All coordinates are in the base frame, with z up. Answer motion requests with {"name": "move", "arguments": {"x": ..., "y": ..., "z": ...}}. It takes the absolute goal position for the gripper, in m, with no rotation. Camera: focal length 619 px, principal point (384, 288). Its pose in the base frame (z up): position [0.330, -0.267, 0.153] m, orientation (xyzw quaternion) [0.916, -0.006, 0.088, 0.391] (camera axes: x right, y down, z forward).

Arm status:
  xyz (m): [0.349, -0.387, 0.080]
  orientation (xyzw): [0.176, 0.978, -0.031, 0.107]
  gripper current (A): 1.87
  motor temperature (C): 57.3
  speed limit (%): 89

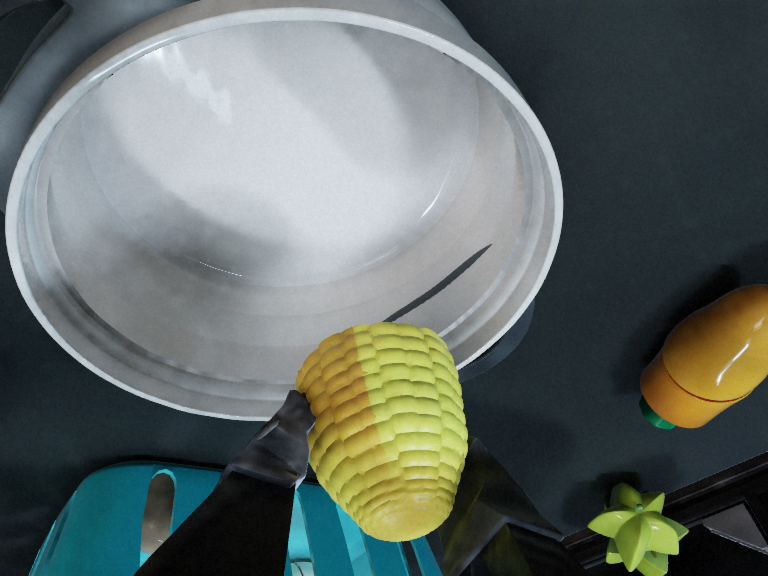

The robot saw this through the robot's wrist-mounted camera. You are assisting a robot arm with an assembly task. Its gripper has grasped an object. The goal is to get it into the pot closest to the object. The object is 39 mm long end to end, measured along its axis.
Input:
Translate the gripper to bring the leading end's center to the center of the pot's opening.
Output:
{"name": "move", "arguments": {"x": 0.335, "y": -0.367, "z": 0.067}}
